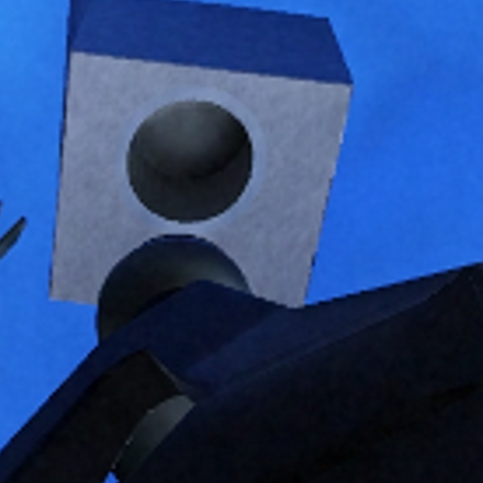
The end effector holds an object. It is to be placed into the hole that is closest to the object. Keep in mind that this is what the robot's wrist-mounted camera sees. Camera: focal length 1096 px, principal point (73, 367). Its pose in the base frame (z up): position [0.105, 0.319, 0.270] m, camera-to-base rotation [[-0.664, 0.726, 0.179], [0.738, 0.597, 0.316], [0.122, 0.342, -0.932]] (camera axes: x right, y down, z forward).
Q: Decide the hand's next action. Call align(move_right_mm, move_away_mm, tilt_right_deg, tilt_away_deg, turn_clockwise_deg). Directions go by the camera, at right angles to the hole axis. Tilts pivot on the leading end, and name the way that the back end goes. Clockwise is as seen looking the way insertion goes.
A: align(0.6, 3.2, 1, 1, 0)
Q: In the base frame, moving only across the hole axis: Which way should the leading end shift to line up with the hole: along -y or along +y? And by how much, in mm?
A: 2.6 mm +y
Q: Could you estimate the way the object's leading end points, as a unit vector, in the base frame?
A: [-0.29, 0.06, -0.96]
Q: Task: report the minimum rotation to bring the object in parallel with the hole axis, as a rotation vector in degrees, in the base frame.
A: [-1, 0, 0]
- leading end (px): (178, 285)
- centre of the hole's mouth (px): (189, 163)
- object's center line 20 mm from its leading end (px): (171, 364)
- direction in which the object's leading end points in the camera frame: [0.12, -0.50, 0.86]
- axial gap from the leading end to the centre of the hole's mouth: 52.6 mm
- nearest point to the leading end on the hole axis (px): (182, 308)
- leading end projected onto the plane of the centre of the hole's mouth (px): (186, 144)
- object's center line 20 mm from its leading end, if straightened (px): (174, 366)
